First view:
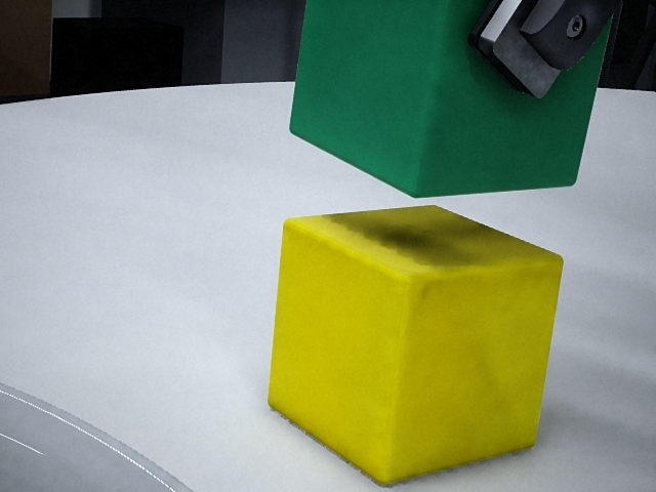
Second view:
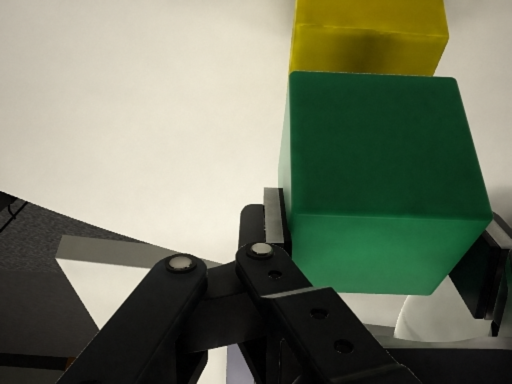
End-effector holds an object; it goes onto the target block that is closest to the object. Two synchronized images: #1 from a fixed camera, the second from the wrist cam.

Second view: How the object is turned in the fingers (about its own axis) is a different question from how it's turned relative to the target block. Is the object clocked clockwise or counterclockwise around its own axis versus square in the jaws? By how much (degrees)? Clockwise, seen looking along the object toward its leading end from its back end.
Clockwise, 1°

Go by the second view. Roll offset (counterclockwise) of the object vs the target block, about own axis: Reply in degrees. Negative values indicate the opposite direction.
0

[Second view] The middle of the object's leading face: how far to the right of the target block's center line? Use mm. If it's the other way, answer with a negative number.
-0.4

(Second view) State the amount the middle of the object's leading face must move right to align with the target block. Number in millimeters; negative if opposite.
0.4

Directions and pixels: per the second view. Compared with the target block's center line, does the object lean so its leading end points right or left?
Left

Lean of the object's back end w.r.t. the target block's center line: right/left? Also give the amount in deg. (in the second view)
Right, 4°

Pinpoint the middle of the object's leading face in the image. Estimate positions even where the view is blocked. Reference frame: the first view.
(429, 160)

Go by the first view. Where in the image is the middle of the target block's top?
(422, 235)

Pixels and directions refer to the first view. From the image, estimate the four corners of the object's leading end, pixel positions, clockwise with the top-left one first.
(285, 133), (442, 128), (578, 188), (413, 201)

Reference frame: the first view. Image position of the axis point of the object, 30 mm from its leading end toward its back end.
(451, 35)

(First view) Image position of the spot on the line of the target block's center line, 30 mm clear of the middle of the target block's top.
(437, 112)

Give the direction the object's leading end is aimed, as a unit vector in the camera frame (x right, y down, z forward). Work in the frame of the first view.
[-0.14, 0.93, 0.33]

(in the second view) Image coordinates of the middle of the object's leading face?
(357, 126)

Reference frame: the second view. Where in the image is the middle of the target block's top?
(357, 86)

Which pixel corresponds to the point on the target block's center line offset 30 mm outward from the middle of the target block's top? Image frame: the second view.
(358, 153)

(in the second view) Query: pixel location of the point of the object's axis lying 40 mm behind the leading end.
(369, 230)

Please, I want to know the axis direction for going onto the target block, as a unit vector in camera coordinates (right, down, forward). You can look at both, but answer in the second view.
[0.10, -0.83, 0.55]

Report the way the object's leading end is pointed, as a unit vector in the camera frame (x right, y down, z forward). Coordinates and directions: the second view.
[0.02, -0.83, 0.55]

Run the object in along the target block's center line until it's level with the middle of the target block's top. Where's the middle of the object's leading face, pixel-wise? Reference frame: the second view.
(356, 86)

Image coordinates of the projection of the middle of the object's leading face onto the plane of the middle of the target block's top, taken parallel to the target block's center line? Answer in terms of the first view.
(420, 235)

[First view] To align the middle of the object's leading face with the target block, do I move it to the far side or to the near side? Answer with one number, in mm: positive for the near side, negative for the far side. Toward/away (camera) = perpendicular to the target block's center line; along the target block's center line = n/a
0.2
